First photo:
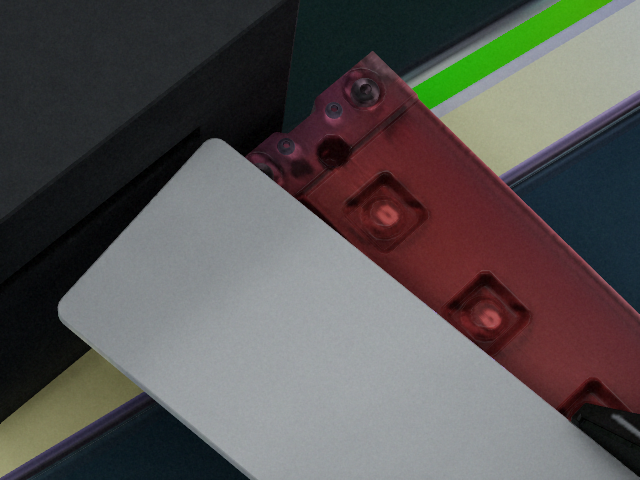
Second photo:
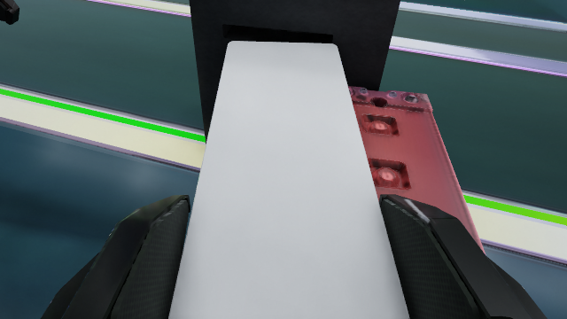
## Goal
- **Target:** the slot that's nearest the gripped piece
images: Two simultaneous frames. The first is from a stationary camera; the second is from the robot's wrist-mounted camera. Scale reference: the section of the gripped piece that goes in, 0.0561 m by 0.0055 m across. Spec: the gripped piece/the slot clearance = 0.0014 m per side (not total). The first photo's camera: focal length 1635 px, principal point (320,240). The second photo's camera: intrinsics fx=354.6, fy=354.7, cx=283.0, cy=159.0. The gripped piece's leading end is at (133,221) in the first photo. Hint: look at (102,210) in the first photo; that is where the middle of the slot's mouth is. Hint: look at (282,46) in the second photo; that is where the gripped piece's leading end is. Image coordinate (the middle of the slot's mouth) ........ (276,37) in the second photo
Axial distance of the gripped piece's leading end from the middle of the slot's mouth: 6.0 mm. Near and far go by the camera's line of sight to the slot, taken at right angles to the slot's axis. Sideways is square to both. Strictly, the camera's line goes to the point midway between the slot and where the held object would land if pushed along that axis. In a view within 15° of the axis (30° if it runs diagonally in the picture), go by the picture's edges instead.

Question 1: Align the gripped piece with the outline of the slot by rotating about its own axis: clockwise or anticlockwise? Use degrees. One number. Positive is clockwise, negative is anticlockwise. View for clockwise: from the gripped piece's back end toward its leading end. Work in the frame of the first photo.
0

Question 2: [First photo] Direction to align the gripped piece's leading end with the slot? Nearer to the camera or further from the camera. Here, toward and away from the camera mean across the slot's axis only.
Nearer

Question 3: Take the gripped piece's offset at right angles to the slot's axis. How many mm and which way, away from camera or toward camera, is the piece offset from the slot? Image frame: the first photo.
3 mm away from the camera.

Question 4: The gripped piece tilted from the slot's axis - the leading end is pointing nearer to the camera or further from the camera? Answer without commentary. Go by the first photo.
Nearer

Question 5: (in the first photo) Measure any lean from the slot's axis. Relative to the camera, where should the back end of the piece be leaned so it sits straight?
Toward the camera

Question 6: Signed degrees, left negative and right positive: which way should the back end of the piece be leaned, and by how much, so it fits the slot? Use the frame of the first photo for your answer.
-8°

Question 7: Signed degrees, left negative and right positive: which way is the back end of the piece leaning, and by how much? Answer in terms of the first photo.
+8°
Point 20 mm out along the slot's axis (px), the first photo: (160,273)
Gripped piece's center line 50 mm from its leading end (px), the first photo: (303,361)
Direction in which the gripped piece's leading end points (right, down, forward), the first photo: [-0.77, -0.63, 0.09]
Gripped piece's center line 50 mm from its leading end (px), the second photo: (284,101)
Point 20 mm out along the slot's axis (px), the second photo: (270,51)
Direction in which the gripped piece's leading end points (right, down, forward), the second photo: [-0.01, -0.69, 0.72]
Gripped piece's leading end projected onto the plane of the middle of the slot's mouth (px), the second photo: (284,42)
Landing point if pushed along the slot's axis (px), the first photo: (116,203)

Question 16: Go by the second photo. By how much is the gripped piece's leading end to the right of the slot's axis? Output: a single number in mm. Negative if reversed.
5

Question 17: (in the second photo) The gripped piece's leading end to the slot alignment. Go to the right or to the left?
Left
